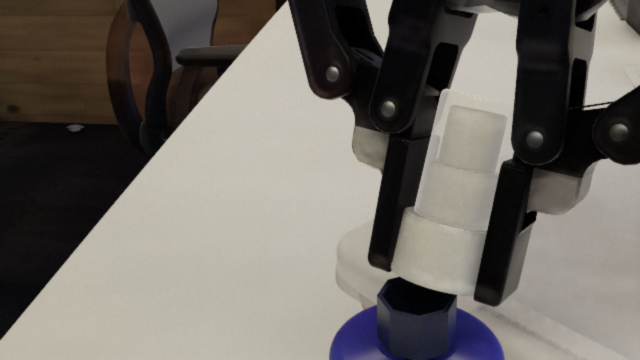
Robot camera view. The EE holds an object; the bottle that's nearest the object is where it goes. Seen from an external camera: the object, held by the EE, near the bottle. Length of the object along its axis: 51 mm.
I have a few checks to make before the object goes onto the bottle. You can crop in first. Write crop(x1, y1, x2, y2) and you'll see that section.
crop(270, 0, 620, 350)
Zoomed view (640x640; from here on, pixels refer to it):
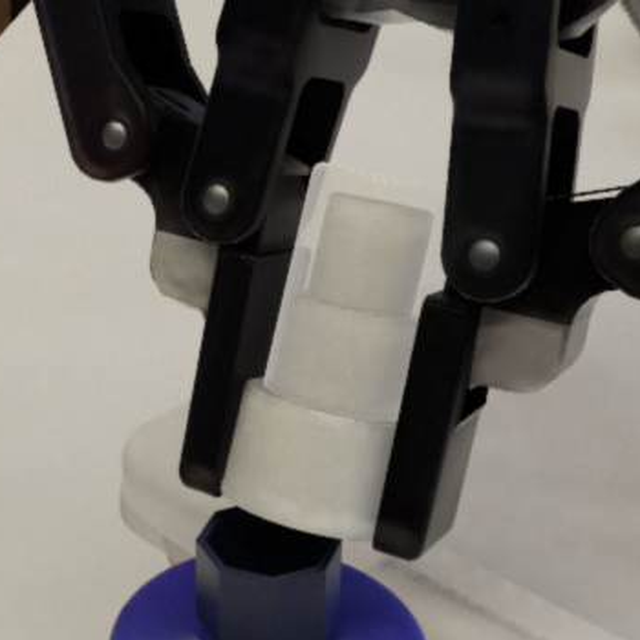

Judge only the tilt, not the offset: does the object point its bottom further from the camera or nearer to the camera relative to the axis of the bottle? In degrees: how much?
Nearer, 19 deg

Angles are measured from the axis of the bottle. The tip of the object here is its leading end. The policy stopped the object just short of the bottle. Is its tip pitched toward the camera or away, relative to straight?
Its tip is pitched toward the camera.

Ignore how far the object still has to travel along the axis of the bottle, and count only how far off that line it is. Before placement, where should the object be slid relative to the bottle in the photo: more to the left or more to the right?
It should be slid more to the left.

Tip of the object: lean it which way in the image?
Right

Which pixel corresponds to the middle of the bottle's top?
(268, 539)

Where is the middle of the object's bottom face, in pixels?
(310, 509)

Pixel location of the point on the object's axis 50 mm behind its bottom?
(386, 183)

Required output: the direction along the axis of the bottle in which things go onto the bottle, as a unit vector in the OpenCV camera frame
[0.05, 0.90, 0.43]

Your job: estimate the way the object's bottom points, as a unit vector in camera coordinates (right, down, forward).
[-0.20, 0.97, 0.15]

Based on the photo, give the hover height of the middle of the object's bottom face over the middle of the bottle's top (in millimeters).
5.4 mm

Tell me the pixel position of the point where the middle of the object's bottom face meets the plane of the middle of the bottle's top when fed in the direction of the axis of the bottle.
(309, 539)

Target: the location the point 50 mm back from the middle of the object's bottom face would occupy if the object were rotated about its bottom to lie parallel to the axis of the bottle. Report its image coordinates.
(318, 197)

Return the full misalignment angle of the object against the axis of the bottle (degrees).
22 deg
